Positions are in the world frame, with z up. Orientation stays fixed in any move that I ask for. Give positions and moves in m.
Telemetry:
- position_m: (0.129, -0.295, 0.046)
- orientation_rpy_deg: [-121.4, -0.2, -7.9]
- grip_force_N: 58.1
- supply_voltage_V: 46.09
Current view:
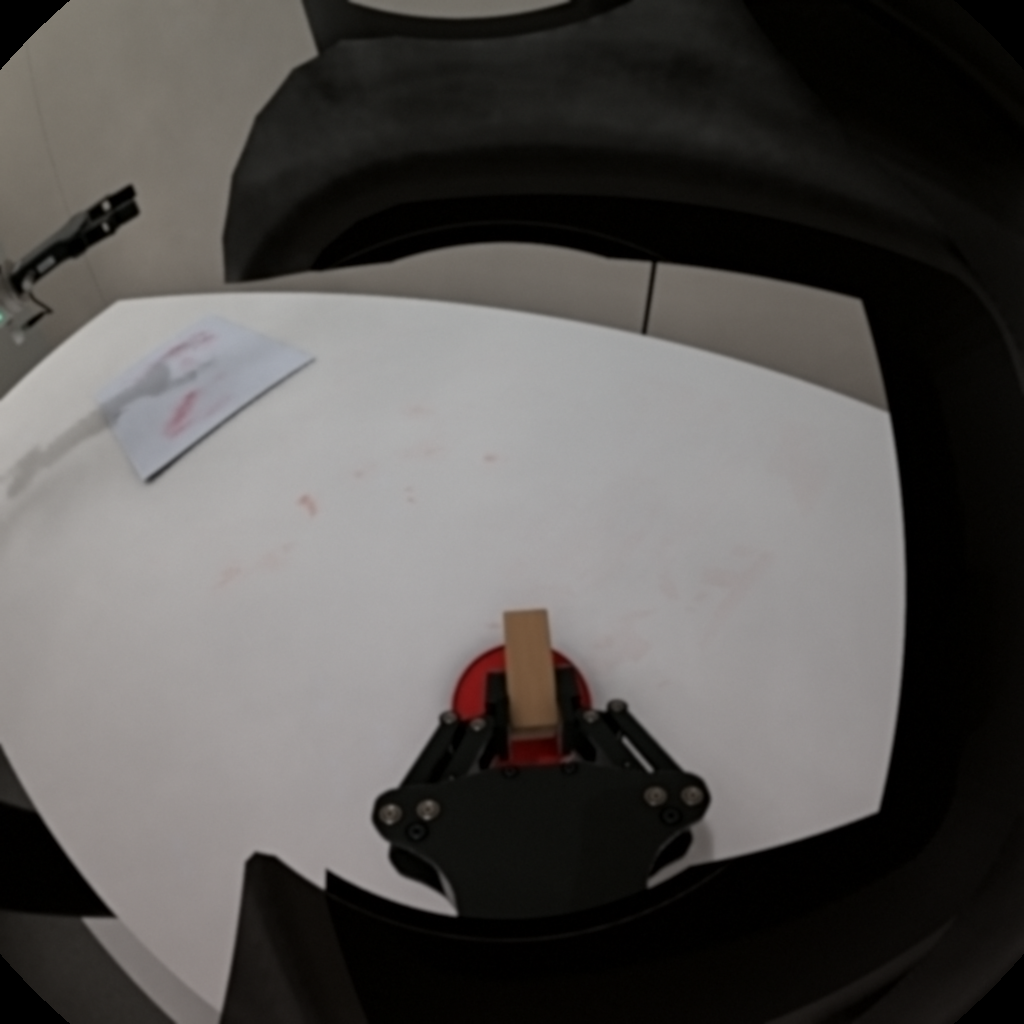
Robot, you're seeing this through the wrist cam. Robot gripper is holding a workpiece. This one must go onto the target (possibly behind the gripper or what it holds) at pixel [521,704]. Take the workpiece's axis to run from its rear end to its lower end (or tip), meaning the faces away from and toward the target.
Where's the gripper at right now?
(0.129, -0.295, 0.046)

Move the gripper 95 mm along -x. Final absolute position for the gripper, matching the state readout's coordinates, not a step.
(0.034, -0.295, 0.046)

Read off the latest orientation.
[-121.4, -0.2, -7.9]
